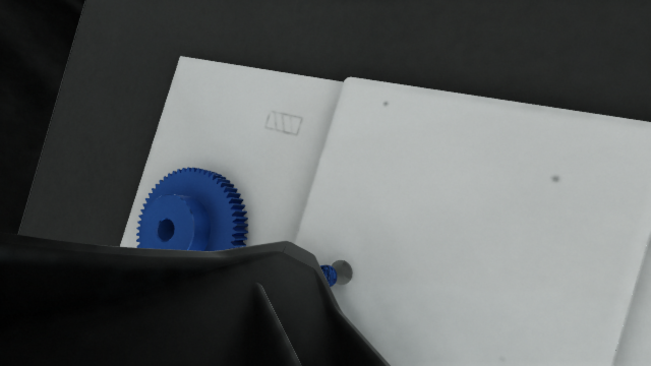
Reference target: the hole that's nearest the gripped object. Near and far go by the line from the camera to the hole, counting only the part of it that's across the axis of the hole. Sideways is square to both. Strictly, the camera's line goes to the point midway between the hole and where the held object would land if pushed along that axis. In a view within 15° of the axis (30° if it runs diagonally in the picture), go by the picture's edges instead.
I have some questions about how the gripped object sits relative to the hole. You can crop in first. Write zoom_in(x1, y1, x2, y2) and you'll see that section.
zoom_in(260, 220, 370, 330)
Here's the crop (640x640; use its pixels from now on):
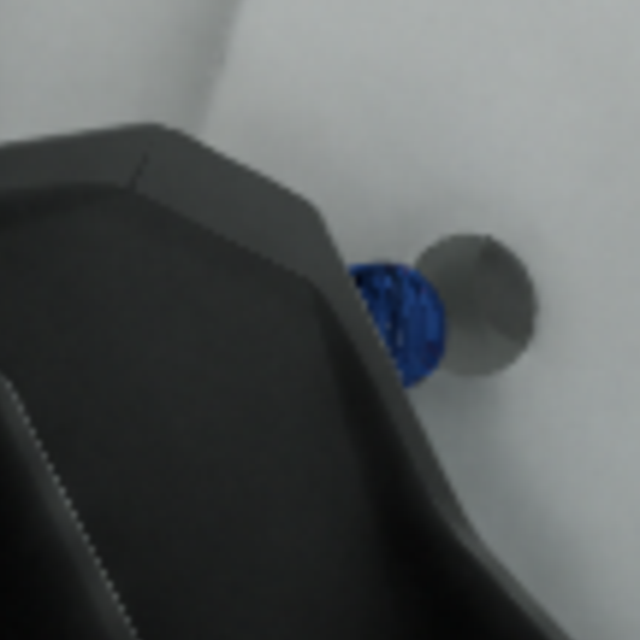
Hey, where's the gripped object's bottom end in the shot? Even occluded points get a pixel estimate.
(390, 325)
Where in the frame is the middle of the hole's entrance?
(468, 305)
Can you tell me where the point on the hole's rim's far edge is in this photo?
(408, 327)
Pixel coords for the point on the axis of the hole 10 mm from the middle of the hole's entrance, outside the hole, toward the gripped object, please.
(413, 325)
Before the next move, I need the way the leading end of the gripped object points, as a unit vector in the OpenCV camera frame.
[0.47, 0.14, 0.87]
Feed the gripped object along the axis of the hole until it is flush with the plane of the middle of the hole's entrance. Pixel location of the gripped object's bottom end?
(418, 315)
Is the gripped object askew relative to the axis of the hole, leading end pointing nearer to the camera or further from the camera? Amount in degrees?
Can't tell exactly from this view: somewhere between 28 deg nearer and 4 deg further. I'd look again from closer, or from another side.
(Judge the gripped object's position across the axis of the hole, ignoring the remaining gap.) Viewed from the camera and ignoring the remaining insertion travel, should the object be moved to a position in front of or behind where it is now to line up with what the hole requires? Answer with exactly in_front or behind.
in_front
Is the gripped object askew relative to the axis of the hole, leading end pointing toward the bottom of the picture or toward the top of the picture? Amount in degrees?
Hard to tell from this view: probably between 24 deg up and 8 deg down. A closer look or another angle would help.
